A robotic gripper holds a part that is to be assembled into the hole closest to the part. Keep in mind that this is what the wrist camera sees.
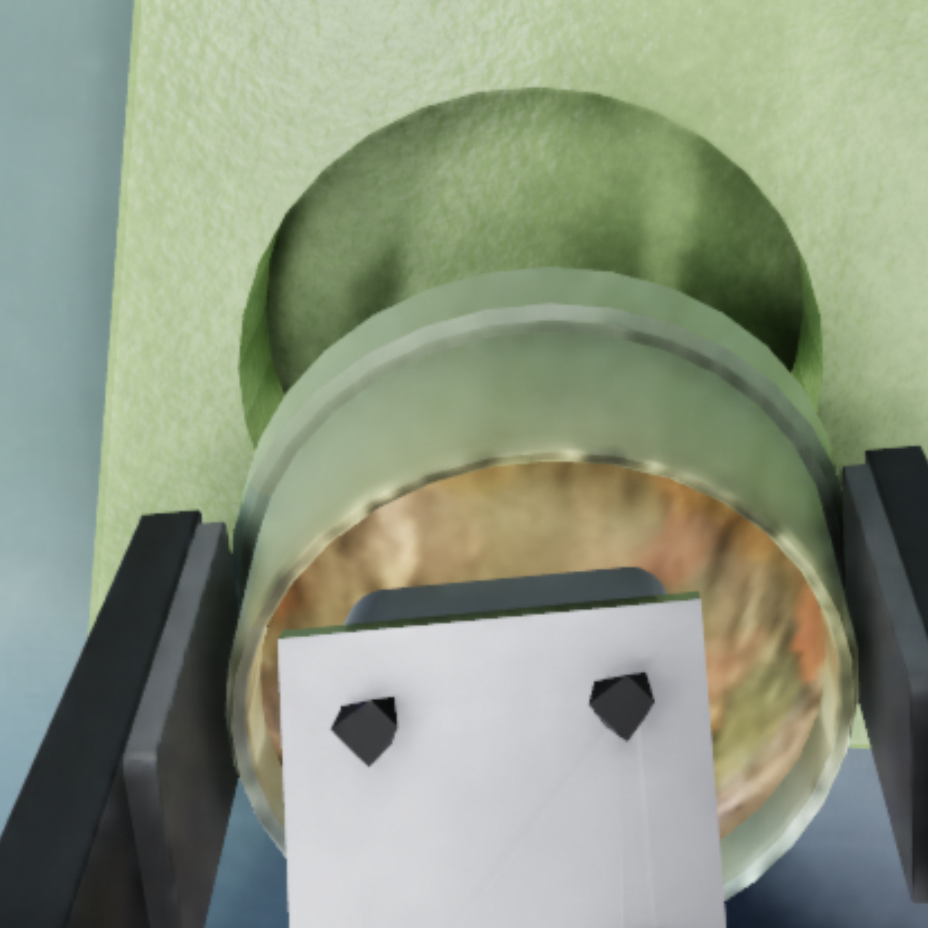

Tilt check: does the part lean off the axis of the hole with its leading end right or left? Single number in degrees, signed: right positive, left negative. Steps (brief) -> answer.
Leading end at (545, 527)
10 mm back along its center line: (545, 582)
If it were straight, that would be at (543, 573)
The difference has a component of 2.5 px right
At about 8.48 px/mm, that's 2.5 / 8.48 = 0.3 mm
Its tail end leans asin(0.3 / 10) = 2° that way, so its leading end points left
Answer: -2
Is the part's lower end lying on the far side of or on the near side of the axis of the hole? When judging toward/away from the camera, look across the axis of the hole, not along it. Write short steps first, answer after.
Leading end at (545, 527), hole at (534, 368)
Gap along the axis ≈ 9.6 mm
Pushed straight in, it lands at (546, 488)
Its miss has a component of 118.9 px to the far side
Scale that way ≈ 7.21 px/mm
Offset = 118.9 / 7.21 = 16.5 mm
Answer: Far side
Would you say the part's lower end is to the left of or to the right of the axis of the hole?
Right
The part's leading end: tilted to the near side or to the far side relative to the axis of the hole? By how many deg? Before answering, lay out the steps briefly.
Leading end at (545, 527)
10 mm back along its center line: (545, 582)
If it were straight, that would be at (543, 573)
The difference has a component of 9.5 px to the far side
At about 7.74 px/mm, that's 9.5 / 7.74 = 1.2 mm
Its tail end leans asin(1.2 / 10) = 7° that way, so its leading end points to the near side
Answer: 7° to the near side
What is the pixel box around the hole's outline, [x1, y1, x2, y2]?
[240, 88, 822, 632]
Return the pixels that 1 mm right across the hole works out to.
7.8
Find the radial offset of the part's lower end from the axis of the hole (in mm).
16.6
